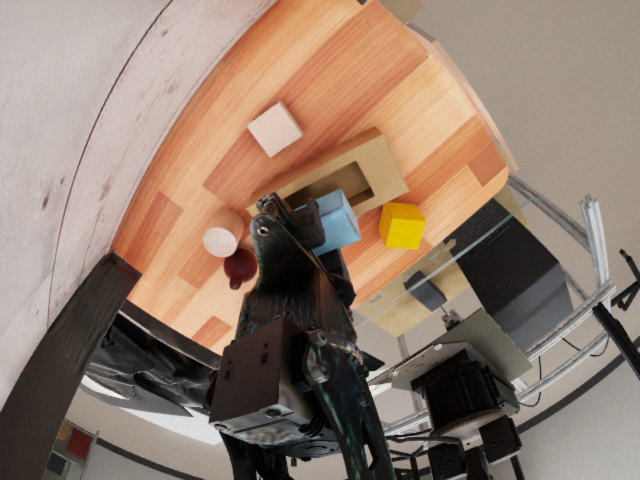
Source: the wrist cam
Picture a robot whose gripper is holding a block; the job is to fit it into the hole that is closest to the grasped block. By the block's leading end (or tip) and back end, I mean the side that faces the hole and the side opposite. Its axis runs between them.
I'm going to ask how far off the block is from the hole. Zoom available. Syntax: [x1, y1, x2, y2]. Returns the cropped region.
[200, 70, 440, 310]
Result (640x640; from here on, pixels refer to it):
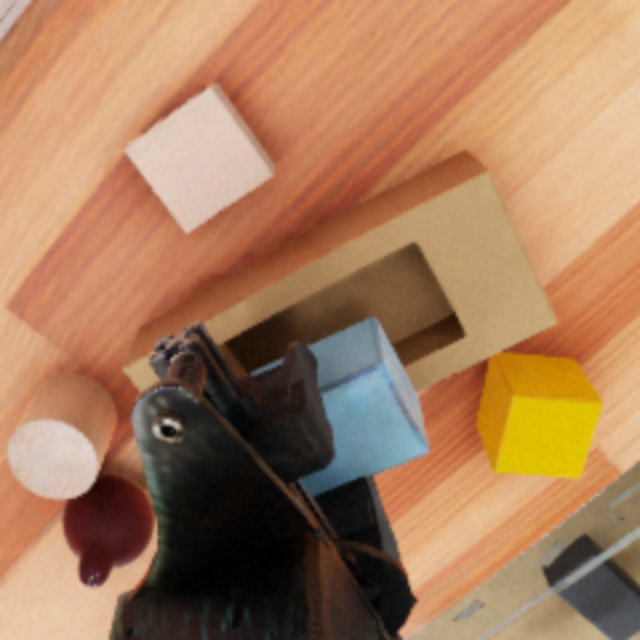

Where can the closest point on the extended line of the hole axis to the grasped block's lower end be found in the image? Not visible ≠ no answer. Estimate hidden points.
[339, 349]

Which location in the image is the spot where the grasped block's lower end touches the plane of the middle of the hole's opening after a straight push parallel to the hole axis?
[298, 393]

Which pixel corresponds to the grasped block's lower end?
[298, 400]

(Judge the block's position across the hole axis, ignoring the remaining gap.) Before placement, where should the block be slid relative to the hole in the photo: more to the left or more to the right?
It should be slid more to the right.

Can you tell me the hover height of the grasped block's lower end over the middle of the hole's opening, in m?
0.005 m

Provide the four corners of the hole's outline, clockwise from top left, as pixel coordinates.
[208, 350], [417, 239], [467, 336], [267, 435]

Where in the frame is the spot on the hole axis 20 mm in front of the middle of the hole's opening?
[342, 375]

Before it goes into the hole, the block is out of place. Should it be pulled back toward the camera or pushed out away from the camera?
Pulled back

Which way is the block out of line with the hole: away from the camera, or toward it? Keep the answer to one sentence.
It is out of line away from the camera.

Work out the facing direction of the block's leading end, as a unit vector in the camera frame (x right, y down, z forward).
[0.00, -0.55, 0.84]

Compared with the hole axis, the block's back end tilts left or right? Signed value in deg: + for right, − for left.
-2

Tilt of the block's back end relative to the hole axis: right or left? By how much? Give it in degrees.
Left, 2°

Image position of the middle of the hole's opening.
[338, 342]
